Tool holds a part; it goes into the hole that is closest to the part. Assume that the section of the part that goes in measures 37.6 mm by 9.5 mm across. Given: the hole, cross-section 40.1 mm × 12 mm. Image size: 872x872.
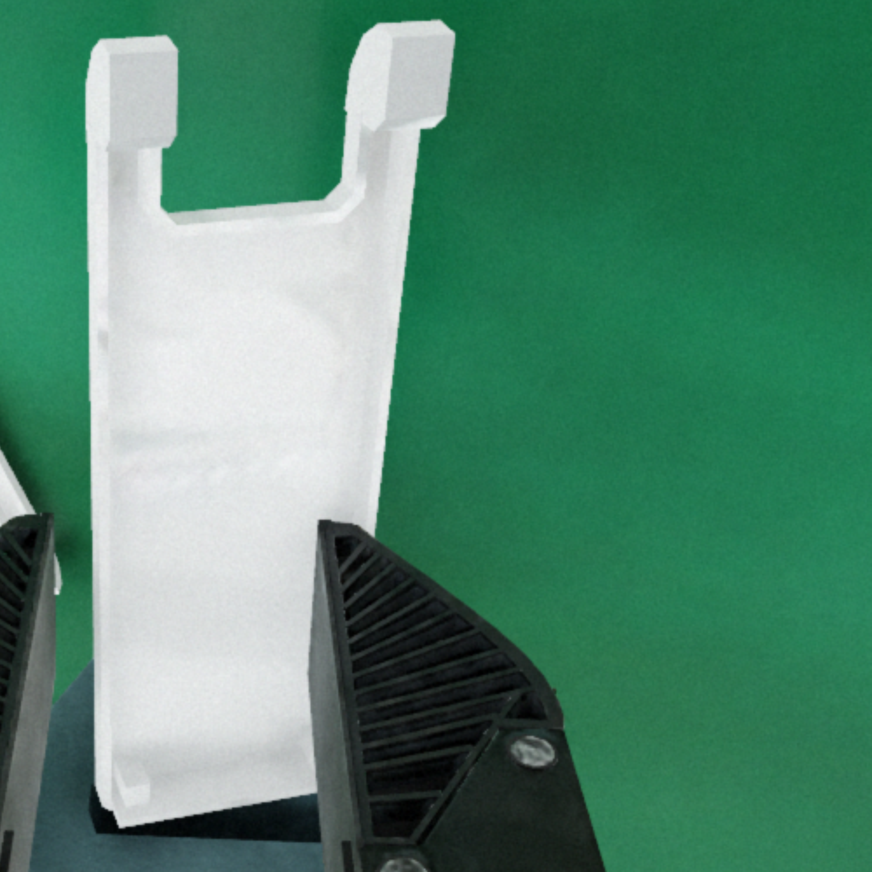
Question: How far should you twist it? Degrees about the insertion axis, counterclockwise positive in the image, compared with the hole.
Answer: -18.0

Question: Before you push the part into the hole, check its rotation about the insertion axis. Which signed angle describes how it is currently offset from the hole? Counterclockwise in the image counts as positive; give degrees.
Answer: +18.0°
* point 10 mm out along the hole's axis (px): (227, 758)

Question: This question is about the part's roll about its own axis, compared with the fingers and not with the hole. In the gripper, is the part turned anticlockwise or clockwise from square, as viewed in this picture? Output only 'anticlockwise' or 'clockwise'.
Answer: anticlockwise

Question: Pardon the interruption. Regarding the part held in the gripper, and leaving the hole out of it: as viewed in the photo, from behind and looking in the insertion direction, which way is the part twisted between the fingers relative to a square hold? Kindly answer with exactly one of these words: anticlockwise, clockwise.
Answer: anticlockwise
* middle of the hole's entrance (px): (225, 810)

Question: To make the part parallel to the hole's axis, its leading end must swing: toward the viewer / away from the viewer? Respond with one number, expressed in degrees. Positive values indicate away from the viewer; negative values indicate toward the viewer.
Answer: 0.3

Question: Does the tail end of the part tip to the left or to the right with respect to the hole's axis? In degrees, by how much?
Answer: right, 0.1 deg

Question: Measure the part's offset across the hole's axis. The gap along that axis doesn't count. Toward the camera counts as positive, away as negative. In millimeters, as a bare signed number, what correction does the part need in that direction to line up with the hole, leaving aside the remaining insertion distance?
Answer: 1.7
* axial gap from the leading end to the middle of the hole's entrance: 3.3 mm
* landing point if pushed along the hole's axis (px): (225, 802)
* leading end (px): (226, 786)
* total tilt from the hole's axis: 0.3 deg
